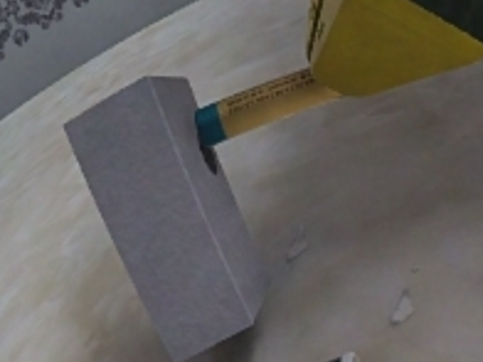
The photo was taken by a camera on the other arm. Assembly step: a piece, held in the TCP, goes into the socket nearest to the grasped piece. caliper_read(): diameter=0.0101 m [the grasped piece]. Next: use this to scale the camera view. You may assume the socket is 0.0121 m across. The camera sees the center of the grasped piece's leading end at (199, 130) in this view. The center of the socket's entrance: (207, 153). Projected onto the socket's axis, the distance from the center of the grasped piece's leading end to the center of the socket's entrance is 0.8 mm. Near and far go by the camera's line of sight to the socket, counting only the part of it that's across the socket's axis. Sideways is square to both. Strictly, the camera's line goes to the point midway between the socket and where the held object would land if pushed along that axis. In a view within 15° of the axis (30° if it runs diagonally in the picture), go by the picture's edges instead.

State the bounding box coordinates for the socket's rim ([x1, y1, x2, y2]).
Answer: [197, 131, 217, 175]
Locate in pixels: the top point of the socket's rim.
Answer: (198, 131)
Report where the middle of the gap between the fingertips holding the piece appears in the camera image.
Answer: (332, 81)
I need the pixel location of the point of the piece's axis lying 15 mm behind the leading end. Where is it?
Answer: (258, 106)
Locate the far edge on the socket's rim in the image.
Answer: (211, 150)
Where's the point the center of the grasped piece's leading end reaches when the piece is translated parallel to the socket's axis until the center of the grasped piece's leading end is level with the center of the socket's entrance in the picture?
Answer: (196, 131)
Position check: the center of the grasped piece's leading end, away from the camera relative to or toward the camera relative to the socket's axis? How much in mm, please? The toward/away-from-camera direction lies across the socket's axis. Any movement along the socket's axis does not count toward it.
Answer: Can't tell exactly from this view: probably between 8.0 mm toward and 4.0 mm away. A closer look or another angle would help.
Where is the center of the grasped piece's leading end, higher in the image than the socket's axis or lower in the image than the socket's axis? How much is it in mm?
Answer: 6.2 mm higher
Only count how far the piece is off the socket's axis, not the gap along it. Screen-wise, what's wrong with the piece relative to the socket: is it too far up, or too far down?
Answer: It's too far up on the screen.
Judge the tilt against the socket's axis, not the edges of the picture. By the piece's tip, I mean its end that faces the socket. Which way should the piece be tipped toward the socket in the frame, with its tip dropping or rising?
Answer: dropping
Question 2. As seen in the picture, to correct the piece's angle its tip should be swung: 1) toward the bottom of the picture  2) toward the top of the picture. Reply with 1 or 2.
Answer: 1
